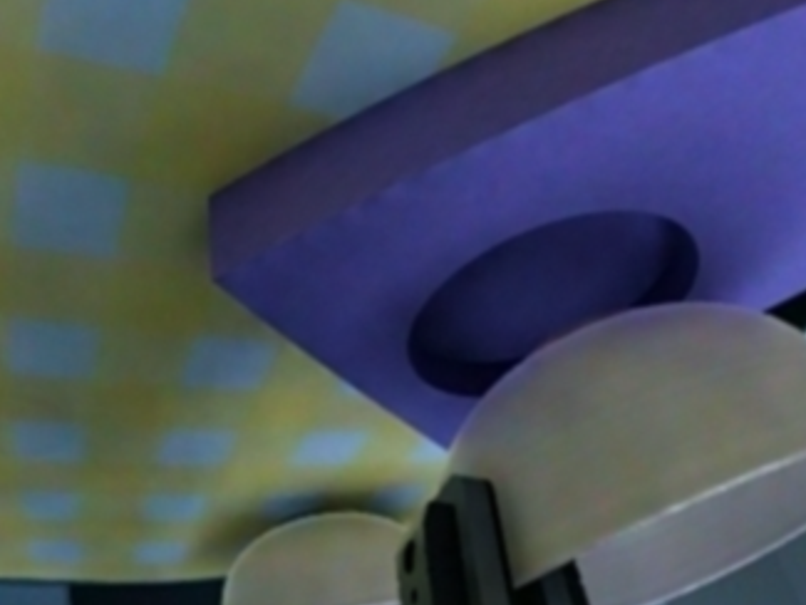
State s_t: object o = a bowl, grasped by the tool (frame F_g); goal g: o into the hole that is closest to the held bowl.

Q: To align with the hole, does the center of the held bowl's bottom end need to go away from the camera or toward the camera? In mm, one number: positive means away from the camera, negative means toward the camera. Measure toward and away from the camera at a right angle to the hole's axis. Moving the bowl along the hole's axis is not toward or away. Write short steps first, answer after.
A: Leading end at (596, 361), hole at (559, 317)
Gap along the axis ≈ 14.8 mm
Pushed straight in, it lands at (576, 317)
Its miss has a component of 7.0 px away from the camera
Scale that way ≈ 1.75 px/mm
Offset = 7.0 / 1.75 = 4.0 mm
Answer: -4.0

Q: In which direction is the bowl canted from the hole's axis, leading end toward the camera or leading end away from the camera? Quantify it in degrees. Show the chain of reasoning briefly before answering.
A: If it were straight, the bowl would be seen about 65° from end-on
It's seen about 64° from end-on
Its back end leans 65 - 64 = 1° toward the camera, so its leading end points away from the camera
Answer: Away, 1°
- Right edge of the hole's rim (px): (699, 256)
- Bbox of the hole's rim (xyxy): [407, 210, 698, 397]
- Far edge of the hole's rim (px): (585, 374)
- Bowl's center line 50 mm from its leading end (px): (673, 528)
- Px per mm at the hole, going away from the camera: 1.8
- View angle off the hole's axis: 61°
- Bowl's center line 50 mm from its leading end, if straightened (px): (673, 530)
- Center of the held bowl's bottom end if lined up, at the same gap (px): (578, 362)
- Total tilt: 2°
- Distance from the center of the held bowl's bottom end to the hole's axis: 6.0 mm
